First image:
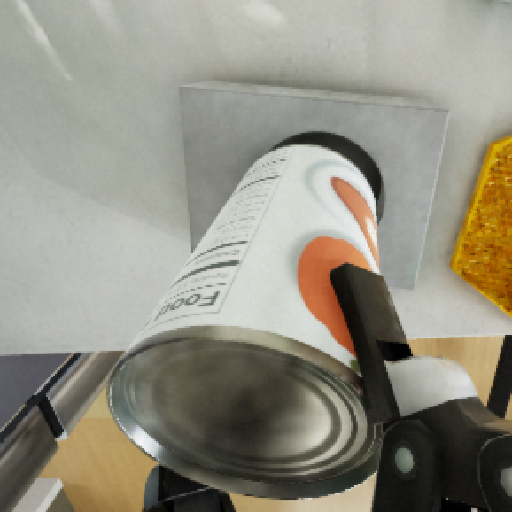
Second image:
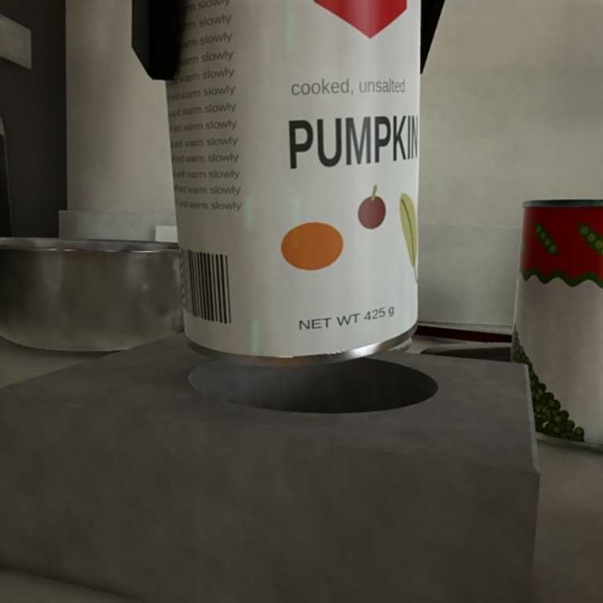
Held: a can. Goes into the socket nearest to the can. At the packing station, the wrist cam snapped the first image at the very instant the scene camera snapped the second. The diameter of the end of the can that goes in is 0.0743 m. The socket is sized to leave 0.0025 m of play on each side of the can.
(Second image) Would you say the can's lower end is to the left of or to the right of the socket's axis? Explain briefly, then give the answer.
Leading end at [301, 328], socket at [313, 377]
Gap along the axis ≈ 15.0 mm
Pushed straight in, it lands at [299, 375]
Its miss has a component of 13.4 px to the left
Scale that way ≈ 3.13 px/mm
Offset = 13.4 / 3.13 = 4.3 mm
=> left

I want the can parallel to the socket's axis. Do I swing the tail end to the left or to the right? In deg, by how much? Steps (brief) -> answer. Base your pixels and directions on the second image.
Leading end at [301, 328]
50 mm back along its center line: [294, 168]
If it were straight, that would be at [307, 169]
The difference has a component of 12.0 px to the left
At about 3.28 px/mm, that's 12.0 / 3.28 = 3.7 mm
Its tail end leans asin(3.7 / 50) = 4° that way, so its leading end points to the right
=> right, 4°

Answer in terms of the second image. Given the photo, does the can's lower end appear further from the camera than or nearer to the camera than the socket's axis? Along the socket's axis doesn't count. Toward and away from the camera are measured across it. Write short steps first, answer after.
The second image: leading end at [301, 328], socket at [313, 377]
The first image: leading end at [307, 207], socket at [317, 199]
Let g be the gap along the axis, d the offset away from the second image's camera, and s the offset to the right in the second image
s ≈ -4.3 mm
In the second image it looks 15.1 mm out along the axis: 0.97 g + 0.23 d = 15.1
In the first image it looks 5.5 mm out along the axis: 0.38 g - 0.85 d - 0.37 s = 5.5
Solving: g = 15.1 mm, d = 2.1 mm
=> further

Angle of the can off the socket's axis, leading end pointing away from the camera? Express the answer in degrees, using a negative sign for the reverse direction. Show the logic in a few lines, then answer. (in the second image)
If it were straight, the can would be seen about 81° from end-on
It's seen about 74° from end-on
Its tail end leans 81 - 74 = 7° nearer to the camera, so its leading end points further from the camera
=> 7

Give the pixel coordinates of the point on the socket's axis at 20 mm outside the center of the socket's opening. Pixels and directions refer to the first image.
[315, 213]

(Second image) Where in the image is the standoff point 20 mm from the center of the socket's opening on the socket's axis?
[315, 314]

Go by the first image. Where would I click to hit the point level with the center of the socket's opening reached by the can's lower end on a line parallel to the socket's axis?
[309, 197]
